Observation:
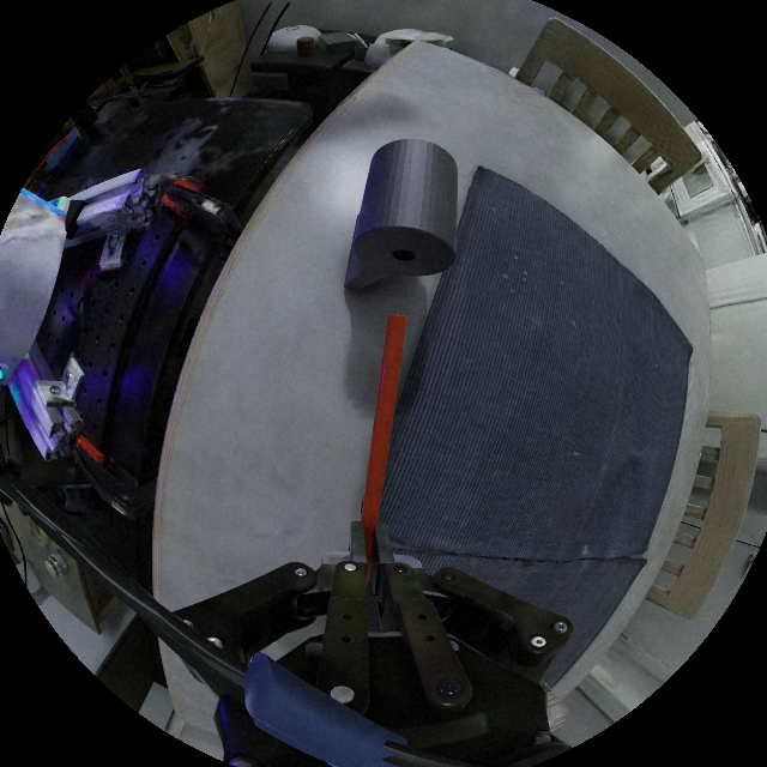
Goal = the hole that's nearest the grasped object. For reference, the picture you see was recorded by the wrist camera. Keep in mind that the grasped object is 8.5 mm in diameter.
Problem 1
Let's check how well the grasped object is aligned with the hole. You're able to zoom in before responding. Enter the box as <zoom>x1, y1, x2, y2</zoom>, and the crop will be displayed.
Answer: <zoom>300, 230, 470, 400</zoom>
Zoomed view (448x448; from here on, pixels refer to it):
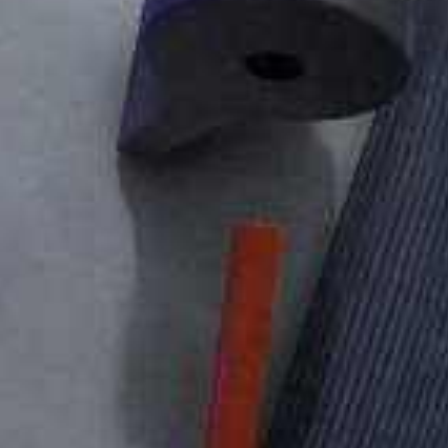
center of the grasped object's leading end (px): (258, 225)
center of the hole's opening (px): (274, 66)
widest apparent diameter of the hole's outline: 62 px
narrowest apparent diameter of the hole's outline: 28 px
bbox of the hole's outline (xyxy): [243, 51, 305, 80]
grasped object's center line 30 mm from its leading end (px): (233, 402)
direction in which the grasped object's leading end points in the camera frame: [0.13, -0.98, -0.12]
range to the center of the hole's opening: 13.9 cm
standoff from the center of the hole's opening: 0.0314 m
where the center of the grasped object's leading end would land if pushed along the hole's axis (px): (277, 60)
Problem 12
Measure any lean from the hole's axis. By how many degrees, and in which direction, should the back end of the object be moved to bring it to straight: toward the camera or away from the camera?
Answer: 9°, toward the camera
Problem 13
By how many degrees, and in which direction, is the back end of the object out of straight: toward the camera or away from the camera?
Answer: 9°, away from the camera
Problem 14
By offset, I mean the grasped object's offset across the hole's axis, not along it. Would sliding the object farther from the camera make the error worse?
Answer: No
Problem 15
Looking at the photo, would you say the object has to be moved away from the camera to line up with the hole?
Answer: Yes
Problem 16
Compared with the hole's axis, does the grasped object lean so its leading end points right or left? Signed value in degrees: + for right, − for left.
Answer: 1
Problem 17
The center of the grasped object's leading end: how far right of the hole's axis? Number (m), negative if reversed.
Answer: 0.0004
